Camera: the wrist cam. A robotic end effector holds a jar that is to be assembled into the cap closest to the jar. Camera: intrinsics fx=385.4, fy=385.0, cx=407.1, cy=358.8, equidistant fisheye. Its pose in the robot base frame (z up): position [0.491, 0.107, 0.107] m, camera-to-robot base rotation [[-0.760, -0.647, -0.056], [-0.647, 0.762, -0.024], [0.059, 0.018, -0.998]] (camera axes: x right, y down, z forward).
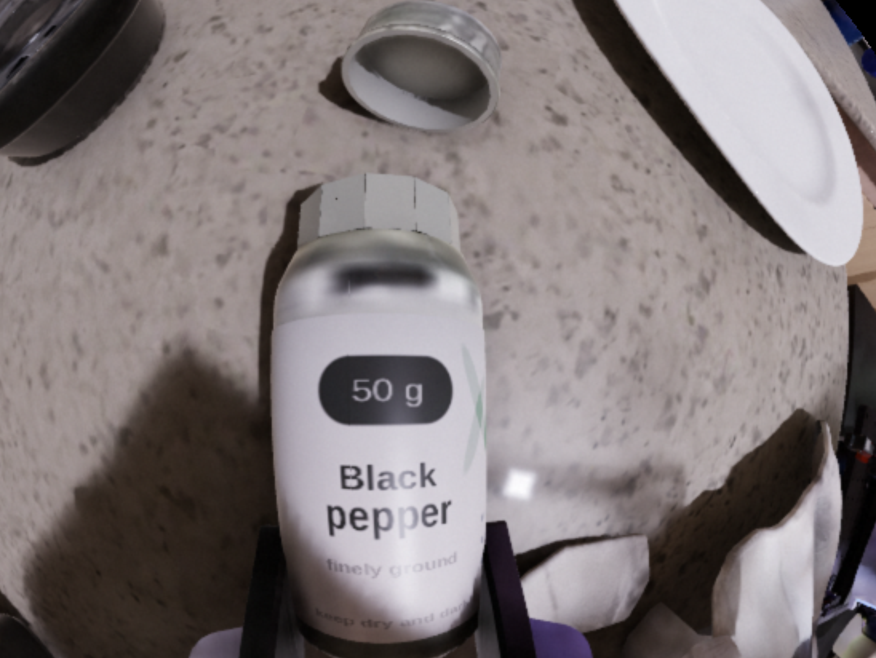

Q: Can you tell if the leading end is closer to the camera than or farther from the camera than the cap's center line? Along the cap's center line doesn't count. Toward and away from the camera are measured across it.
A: Farther

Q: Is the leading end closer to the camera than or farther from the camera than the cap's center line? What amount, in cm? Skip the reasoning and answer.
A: Farther, 0.45 cm

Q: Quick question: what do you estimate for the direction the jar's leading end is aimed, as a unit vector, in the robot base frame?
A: [0.65, -0.74, -0.15]

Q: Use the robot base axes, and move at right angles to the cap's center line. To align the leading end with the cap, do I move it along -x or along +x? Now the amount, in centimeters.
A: -x, 0.01 cm

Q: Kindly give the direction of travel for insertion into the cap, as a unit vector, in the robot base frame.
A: [0.45, -0.89, -0.05]

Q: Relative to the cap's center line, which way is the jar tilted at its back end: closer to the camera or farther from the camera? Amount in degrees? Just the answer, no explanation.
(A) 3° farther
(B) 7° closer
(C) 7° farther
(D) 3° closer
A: B

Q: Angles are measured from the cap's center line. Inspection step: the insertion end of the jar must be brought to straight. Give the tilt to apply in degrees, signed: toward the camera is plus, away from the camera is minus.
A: 7°

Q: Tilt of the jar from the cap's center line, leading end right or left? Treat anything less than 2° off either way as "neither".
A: Left

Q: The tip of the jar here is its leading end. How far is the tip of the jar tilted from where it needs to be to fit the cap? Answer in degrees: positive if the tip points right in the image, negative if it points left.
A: -14°
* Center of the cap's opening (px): (418, 86)
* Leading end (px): (378, 216)
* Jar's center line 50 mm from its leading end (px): (380, 435)
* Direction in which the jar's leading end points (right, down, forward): [-0.02, -0.99, 0.13]
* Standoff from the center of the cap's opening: 3.92 cm
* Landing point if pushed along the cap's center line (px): (415, 96)
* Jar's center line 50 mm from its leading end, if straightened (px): (325, 427)
